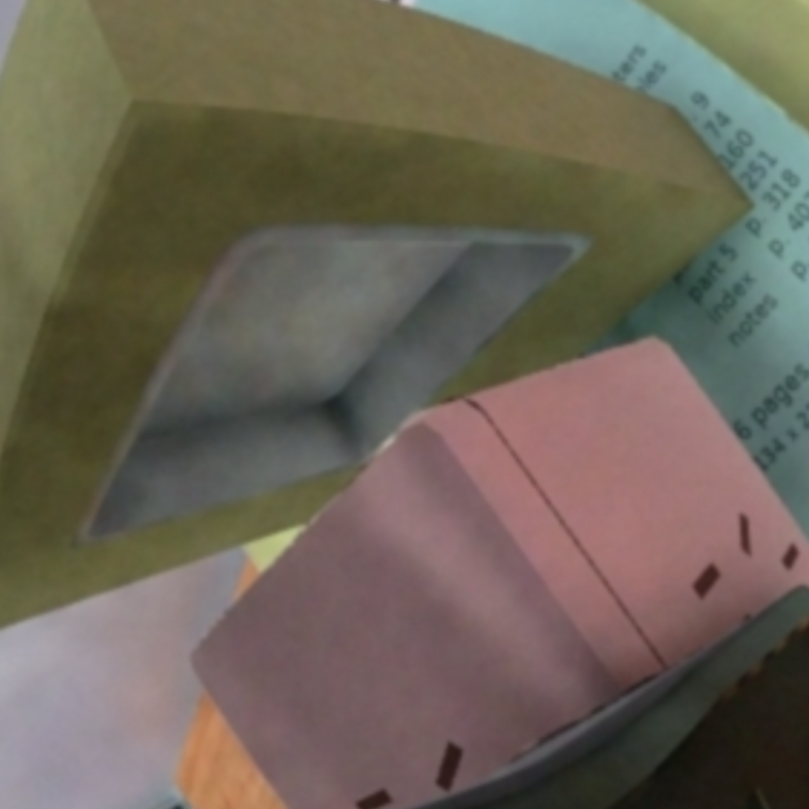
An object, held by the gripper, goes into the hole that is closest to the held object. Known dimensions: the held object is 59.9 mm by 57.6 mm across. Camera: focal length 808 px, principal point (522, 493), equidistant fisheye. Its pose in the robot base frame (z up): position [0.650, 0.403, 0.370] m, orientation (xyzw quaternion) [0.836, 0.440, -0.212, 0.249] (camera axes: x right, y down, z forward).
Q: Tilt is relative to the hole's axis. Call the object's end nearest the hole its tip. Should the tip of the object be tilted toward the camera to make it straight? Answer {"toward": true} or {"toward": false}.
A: {"toward": false}
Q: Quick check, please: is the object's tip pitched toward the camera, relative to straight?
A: Yes
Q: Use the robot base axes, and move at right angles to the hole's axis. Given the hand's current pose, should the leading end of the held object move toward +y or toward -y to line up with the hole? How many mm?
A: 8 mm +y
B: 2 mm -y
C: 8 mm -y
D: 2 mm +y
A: C
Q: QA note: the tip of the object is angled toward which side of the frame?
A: Left
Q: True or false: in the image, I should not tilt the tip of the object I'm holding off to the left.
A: True
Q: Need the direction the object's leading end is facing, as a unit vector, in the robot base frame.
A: [-1.00, -0.01, 0.09]
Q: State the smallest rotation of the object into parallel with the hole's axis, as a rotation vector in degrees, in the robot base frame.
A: [0, -5, -1]
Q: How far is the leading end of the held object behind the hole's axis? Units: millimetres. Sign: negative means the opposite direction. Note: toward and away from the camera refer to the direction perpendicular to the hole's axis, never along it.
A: -6
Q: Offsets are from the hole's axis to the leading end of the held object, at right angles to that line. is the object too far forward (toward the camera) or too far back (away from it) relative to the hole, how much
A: too far forward, 6 mm
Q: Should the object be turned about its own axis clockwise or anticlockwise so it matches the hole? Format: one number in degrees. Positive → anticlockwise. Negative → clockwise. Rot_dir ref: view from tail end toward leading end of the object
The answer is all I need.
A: 2
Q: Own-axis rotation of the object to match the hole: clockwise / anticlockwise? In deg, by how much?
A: 2° anticlockwise
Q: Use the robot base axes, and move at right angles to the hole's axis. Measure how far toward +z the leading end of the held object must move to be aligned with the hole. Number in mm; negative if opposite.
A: -1
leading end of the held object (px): (421, 485)
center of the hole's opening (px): (326, 388)
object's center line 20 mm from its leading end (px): (507, 609)
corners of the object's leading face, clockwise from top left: (417, 399), (657, 327), (423, 525), (178, 655)
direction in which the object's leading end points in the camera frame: [-0.58, -0.81, 0.07]
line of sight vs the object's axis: 81°
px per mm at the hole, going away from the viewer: 2.5
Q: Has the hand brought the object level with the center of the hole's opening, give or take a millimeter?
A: no
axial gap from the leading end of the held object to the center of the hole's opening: 21 mm
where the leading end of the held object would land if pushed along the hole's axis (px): (346, 358)
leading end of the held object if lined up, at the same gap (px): (396, 511)
